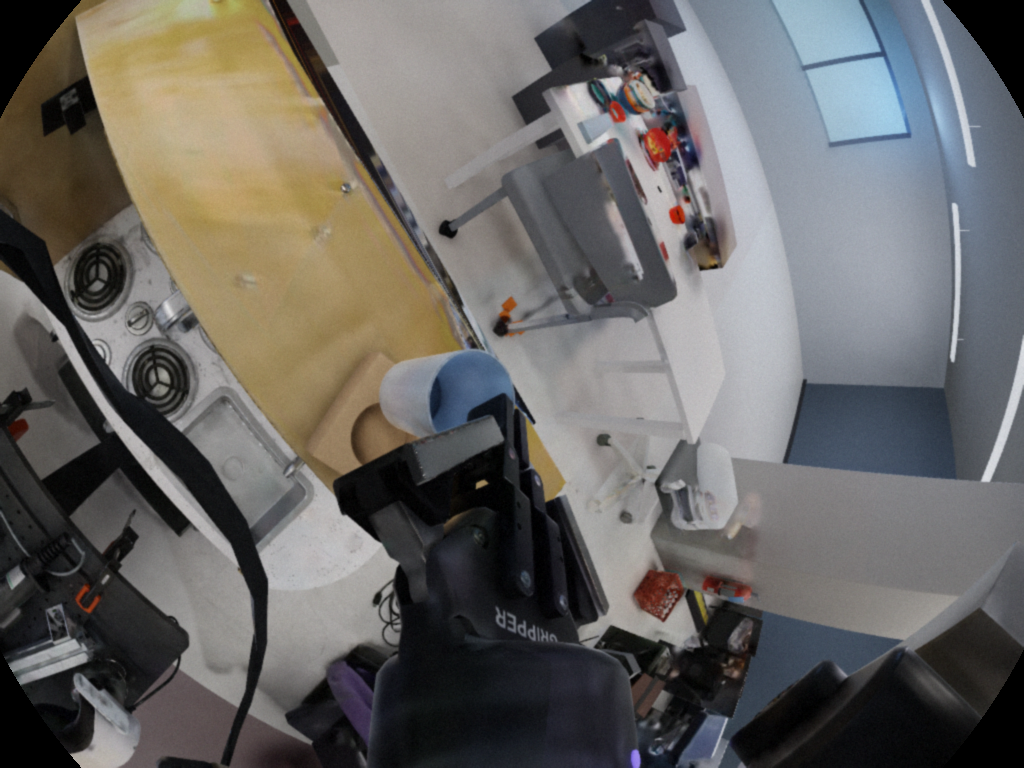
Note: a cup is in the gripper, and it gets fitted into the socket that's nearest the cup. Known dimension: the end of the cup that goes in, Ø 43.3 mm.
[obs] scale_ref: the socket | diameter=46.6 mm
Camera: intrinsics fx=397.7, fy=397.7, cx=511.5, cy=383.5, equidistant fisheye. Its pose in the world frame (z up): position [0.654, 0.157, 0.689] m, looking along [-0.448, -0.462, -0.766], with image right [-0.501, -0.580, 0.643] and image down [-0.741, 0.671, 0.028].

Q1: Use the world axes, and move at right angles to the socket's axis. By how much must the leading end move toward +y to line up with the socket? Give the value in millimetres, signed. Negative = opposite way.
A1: 23.6

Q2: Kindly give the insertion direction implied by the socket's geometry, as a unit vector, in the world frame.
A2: [0.00, 0.00, -1.00]

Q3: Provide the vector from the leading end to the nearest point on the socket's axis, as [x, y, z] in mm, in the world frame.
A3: [-17.5, 23.6, 0.0]

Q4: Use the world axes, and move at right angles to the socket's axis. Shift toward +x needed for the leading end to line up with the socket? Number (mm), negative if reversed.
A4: -17.5

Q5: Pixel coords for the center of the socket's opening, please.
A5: (384, 437)

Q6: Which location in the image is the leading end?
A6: (411, 395)

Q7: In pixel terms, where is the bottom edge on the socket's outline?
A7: (376, 472)

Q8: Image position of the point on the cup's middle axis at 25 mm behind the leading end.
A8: (431, 397)

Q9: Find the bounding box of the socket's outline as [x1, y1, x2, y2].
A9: [350, 402, 416, 472]

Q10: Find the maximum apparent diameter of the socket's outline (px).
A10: 71

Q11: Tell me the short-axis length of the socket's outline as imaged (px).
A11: 65

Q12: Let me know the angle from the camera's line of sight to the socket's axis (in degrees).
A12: 23

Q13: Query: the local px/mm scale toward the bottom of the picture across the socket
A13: 1.5

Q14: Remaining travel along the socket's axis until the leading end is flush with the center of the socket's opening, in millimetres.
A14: 28.6 mm

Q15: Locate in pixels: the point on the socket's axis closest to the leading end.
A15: (402, 444)
